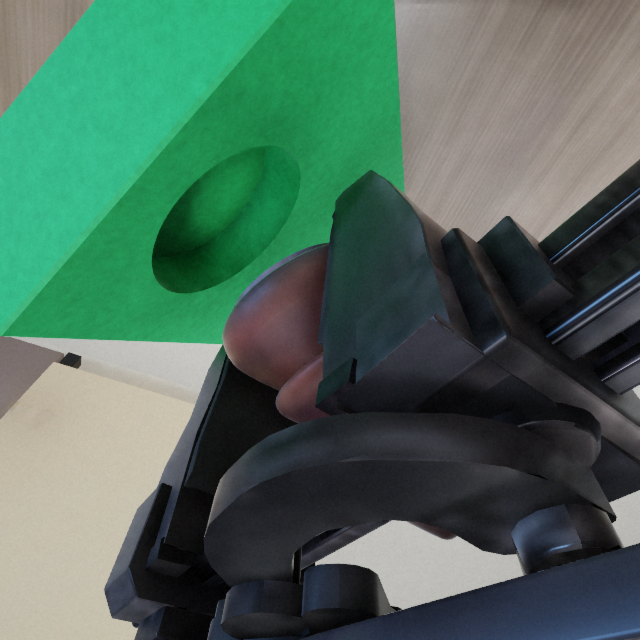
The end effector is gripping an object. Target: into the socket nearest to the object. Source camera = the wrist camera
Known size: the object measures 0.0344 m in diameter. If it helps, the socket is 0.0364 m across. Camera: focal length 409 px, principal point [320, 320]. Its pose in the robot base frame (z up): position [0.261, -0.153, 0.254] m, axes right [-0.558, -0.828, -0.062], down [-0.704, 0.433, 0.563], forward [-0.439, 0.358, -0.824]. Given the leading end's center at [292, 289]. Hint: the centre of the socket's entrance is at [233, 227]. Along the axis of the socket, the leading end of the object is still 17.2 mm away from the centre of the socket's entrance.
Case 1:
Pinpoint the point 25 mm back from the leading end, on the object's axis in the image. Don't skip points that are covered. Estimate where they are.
[363, 396]
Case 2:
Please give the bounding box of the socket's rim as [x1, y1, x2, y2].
[151, 145, 300, 293]
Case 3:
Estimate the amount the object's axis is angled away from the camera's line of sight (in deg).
67
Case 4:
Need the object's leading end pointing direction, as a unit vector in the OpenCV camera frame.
[-0.53, -0.79, 0.30]
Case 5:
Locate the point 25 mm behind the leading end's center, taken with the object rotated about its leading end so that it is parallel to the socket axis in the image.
[382, 381]
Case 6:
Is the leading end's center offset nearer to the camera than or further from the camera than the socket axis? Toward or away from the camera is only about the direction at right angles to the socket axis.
Further
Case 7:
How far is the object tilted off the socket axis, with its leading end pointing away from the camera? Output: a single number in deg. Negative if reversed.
6
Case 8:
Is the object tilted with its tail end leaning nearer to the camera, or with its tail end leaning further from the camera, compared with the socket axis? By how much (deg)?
6° nearer
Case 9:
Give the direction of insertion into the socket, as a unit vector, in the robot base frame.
[0.78, 0.34, -0.52]
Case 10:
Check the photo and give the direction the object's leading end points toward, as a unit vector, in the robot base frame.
[0.72, 0.21, -0.66]
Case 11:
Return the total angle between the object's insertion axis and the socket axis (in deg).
12
